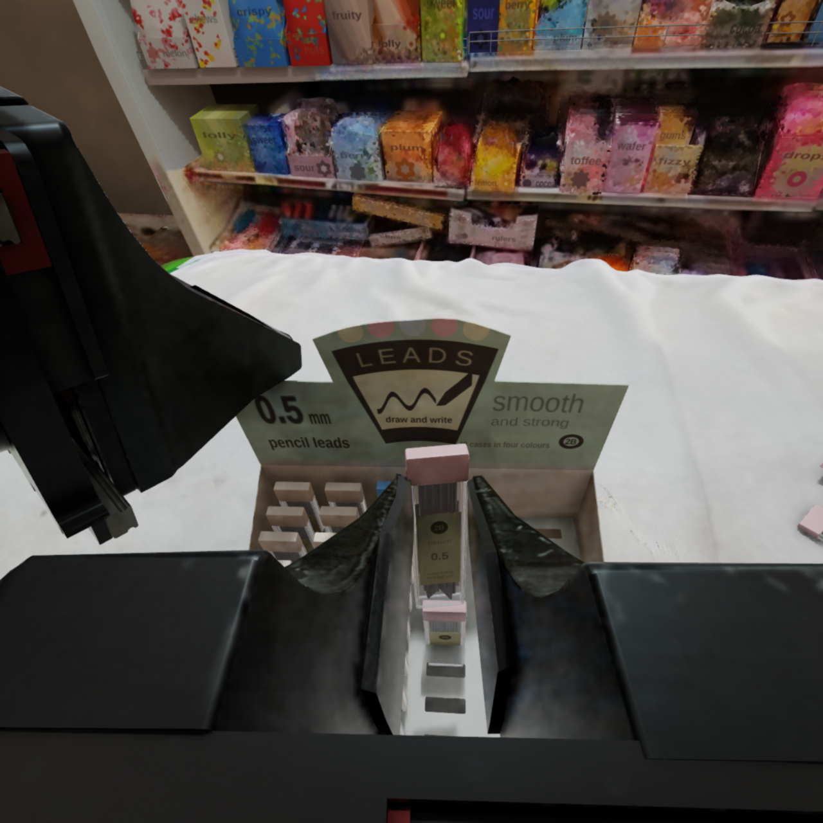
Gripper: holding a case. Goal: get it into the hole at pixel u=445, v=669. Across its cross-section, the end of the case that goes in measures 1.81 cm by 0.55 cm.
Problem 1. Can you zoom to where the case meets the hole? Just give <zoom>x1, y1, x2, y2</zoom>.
<zoom>280, 470, 540, 730</zoom>
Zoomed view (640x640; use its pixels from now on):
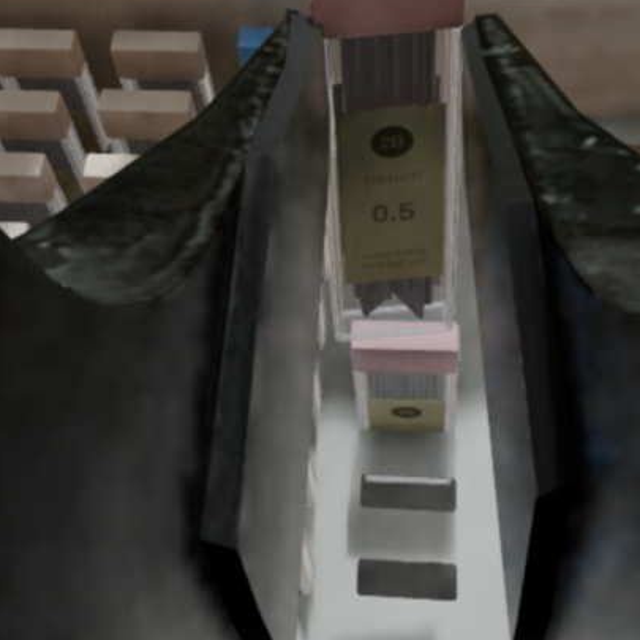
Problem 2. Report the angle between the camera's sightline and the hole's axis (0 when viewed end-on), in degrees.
15.2°
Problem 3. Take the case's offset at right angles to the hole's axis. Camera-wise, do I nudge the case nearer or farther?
nearer
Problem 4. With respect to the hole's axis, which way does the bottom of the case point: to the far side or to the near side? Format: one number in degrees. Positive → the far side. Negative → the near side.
-11.6
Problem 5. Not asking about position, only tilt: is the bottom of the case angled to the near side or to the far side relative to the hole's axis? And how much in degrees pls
Near side, 11.6°
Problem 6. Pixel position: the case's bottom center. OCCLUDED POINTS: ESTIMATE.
x=393, y=322
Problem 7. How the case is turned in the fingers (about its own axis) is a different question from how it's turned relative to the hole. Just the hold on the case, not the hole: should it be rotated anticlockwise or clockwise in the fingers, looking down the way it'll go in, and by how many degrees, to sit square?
Clockwise, 6.8°
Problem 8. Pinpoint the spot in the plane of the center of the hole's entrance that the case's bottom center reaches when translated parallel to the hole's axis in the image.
x=398, y=448
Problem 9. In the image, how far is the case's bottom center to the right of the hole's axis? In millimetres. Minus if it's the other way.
-1.5
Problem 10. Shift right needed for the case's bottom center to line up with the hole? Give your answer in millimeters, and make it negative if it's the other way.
+1.5
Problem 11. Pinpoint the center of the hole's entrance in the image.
x=408, y=492
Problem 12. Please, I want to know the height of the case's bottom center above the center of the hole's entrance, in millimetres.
59.4 mm
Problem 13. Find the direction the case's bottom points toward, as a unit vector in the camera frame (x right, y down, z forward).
[0.04, 0.81, 0.58]
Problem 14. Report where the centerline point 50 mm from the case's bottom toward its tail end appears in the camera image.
x=388, y=92
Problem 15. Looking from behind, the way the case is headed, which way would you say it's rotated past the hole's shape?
Counterclockwise.
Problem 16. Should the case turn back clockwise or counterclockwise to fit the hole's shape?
clockwise
